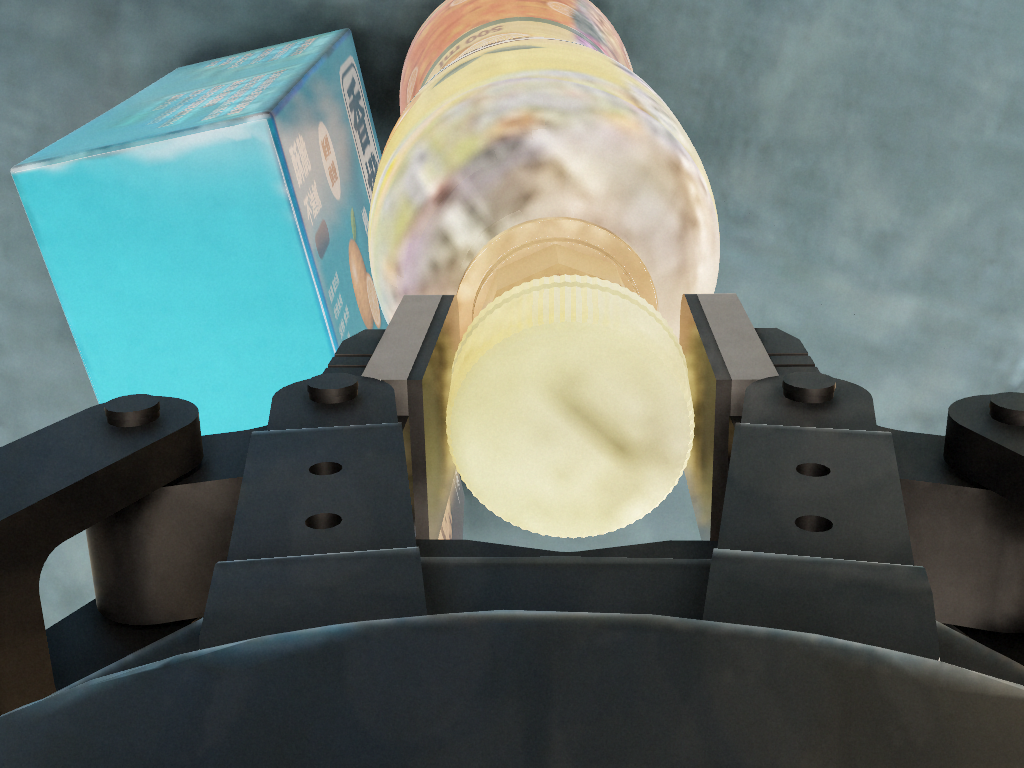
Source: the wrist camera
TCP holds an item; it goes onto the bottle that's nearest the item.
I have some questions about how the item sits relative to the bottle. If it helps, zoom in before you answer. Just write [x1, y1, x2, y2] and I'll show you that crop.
[330, 90, 760, 520]
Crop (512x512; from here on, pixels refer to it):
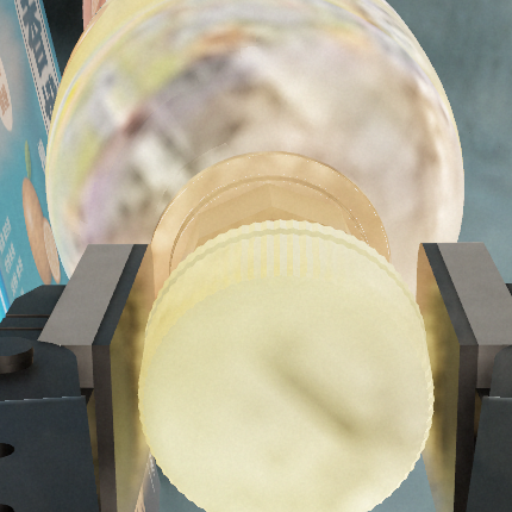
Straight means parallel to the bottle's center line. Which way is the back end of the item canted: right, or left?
It's canted left.
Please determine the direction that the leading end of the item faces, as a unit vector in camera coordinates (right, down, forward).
[0.05, -0.40, 0.91]
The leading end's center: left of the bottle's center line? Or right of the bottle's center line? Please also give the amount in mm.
right, 1 mm
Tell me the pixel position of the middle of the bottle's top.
(274, 304)
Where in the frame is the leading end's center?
(284, 352)
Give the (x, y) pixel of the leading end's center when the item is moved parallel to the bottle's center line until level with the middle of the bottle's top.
(276, 283)
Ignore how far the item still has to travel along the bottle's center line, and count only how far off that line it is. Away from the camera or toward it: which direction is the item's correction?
Away from the camera.
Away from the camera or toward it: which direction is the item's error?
Toward the camera.
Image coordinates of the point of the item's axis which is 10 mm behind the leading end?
(283, 392)
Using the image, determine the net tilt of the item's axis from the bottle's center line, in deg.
4 degrees
